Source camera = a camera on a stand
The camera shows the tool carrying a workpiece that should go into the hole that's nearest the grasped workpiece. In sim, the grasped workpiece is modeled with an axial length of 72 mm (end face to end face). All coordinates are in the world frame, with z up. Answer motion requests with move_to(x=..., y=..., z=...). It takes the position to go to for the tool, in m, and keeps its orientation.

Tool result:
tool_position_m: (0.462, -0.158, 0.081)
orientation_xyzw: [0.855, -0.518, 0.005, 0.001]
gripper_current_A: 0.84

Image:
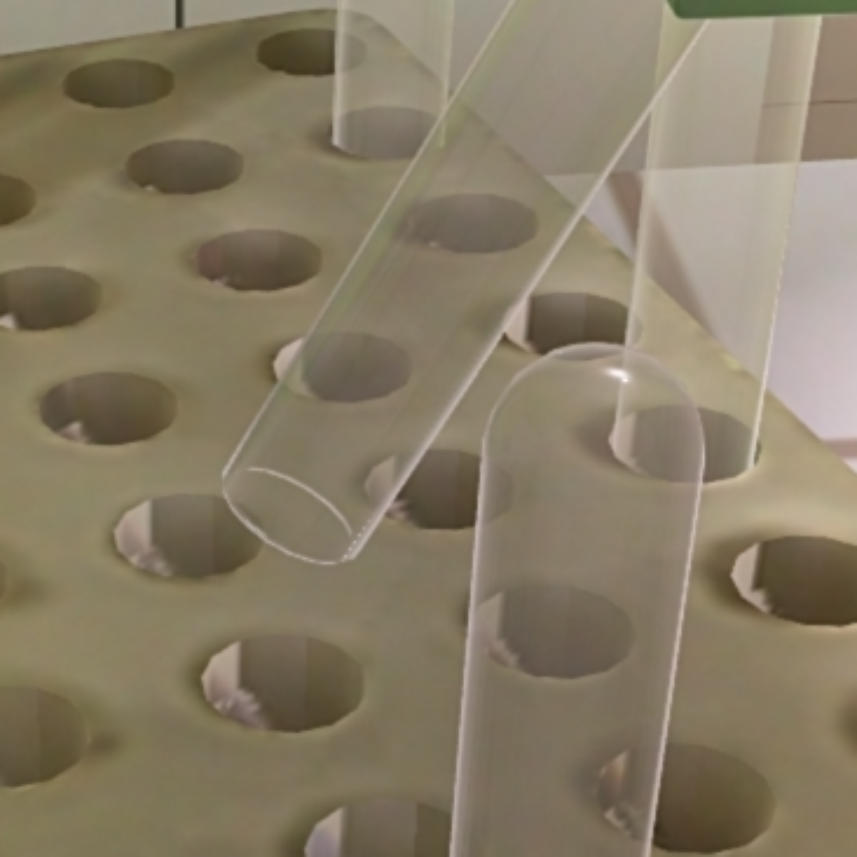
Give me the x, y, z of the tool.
(0.462, -0.158, 0.081)

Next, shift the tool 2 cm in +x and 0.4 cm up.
move_to(x=0.482, y=-0.158, z=0.085)

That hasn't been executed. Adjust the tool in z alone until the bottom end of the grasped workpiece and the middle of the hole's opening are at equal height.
move_to(x=0.462, y=-0.158, z=0.066)

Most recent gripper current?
0.84 A
